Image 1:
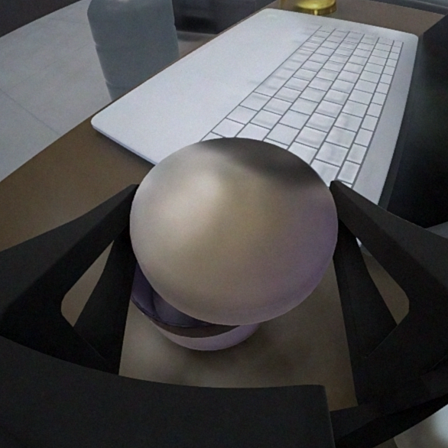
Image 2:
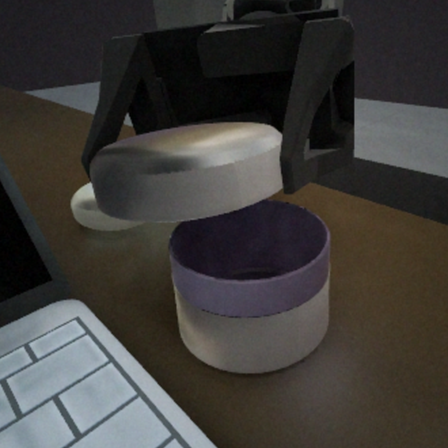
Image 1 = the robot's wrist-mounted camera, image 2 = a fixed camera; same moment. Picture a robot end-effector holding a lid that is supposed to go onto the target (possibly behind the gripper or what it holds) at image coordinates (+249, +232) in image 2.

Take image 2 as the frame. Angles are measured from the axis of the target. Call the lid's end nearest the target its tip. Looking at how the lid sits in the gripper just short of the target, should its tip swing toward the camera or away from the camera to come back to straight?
Its tip should swing 5° away from the camera.

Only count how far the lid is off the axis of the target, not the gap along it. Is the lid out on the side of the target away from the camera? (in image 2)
Yes

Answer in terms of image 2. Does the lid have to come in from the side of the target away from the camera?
Yes

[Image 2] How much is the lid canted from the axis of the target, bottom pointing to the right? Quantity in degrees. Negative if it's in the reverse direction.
4

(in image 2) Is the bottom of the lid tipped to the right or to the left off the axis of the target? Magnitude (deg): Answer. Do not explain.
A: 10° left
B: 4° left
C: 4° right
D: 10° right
C
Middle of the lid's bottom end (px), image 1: (233, 231)
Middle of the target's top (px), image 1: (191, 256)
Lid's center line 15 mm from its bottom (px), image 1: (233, 210)
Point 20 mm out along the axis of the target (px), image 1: (181, 232)
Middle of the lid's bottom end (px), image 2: (198, 186)
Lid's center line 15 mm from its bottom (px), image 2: (190, 146)
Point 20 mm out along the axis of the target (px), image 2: (247, 186)
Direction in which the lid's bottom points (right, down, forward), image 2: [0.09, 0.91, 0.40]
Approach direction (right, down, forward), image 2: [0.02, 0.88, 0.47]
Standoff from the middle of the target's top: 19 mm
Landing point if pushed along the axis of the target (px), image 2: (203, 229)
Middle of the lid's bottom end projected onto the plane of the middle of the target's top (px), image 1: (237, 255)

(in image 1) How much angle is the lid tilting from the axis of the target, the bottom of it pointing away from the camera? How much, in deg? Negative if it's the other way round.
5

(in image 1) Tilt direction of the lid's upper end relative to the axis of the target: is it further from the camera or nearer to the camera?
Nearer
